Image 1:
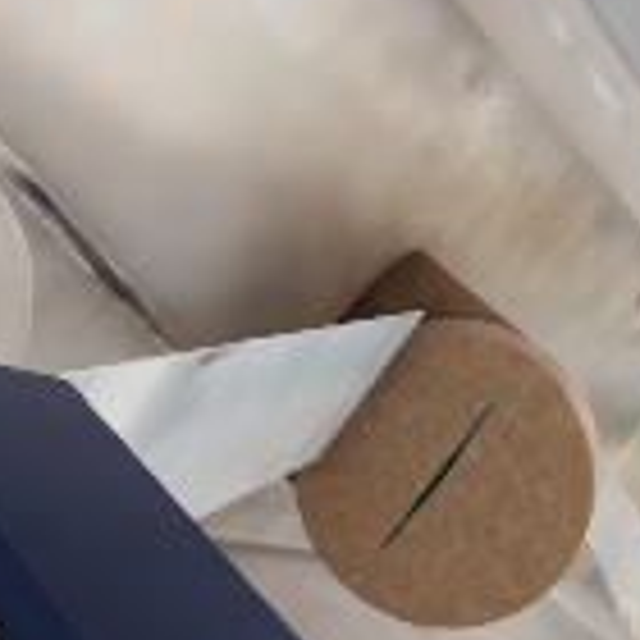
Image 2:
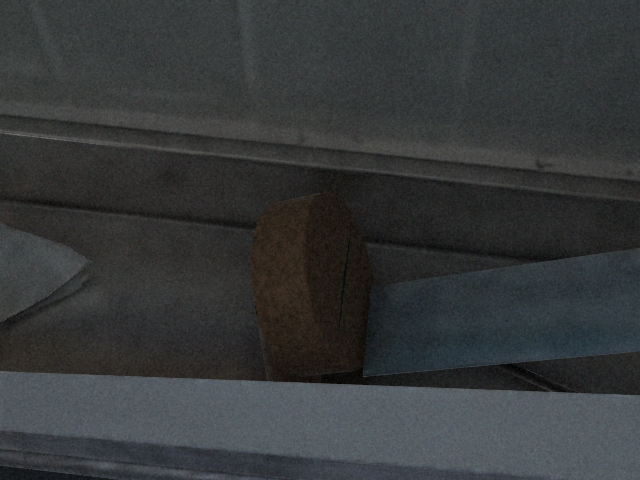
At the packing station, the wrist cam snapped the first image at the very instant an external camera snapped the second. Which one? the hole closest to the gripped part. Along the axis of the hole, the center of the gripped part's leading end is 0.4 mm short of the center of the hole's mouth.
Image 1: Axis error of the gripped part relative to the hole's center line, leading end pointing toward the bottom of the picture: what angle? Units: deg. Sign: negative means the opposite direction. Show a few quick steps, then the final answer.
Leading end at [370, 385]
50 mm back along its center line: [312, 406]
If it were straight, that would be at [316, 409]
The difference has a component of 3.0 px toward the top of the picture
At about 4.35 px/mm, that's 3.0 / 4.35 = 0.7 mm
Its rear end leans asin(0.7 / 50) = 1° that way, so its leading end points toward the bottom of the picture
=> 1
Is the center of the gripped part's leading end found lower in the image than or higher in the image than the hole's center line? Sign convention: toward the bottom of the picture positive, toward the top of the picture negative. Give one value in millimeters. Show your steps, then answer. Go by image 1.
Leading end at [370, 385], hole at [438, 477]
Gap along the axis ≈ 0.4 mm
Pushed straight in, it lands at [370, 385]
Its miss has a component of 89.4 px toward the top of the picture
Scale that way ≈ 3.75 px/mm
Offset = 89.4 / 3.75 = 23.8 mm
=> -23.8
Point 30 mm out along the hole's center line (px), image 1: [414, 499]
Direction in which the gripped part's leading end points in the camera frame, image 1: [0.29, -0.02, 0.96]
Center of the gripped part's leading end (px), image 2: [367, 329]
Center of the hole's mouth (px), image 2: [344, 279]
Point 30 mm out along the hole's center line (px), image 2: [408, 269]
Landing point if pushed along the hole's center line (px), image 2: [366, 329]
